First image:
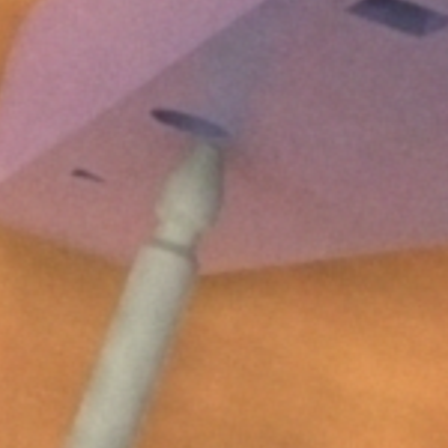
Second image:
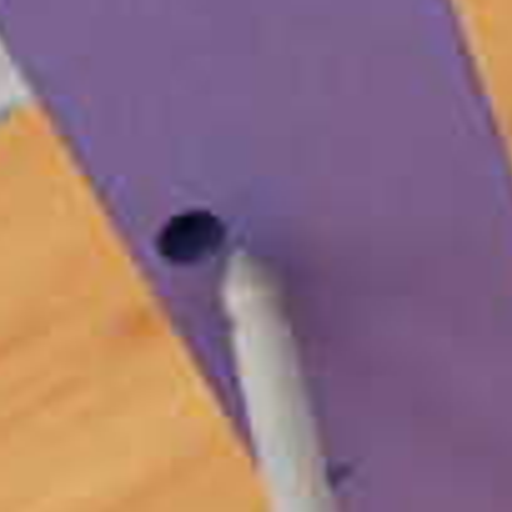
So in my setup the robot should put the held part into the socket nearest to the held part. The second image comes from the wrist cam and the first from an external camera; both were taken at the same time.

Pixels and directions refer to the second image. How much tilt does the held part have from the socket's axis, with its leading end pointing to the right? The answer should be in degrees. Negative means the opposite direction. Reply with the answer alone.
2.9
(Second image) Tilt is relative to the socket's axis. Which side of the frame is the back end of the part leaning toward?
Left
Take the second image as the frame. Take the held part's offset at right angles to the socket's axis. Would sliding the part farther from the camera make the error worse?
Yes
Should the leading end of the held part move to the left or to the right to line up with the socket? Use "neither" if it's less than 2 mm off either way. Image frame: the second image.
Left
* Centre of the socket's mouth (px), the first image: (189, 123)
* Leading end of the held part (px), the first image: (211, 145)
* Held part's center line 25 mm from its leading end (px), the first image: (121, 387)
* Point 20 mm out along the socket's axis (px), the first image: (125, 327)
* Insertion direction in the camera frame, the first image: [0.31, -0.95, 0.09]
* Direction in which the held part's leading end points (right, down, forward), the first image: [0.36, -0.93, 0.08]
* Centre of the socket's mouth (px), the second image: (192, 238)
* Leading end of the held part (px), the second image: (242, 255)
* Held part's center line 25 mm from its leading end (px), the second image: (283, 431)
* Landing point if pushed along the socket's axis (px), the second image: (242, 254)
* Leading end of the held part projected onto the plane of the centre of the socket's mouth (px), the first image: (212, 144)
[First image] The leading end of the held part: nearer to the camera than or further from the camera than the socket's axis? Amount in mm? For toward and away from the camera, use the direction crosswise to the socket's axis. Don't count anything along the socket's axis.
Further, 5.9 mm
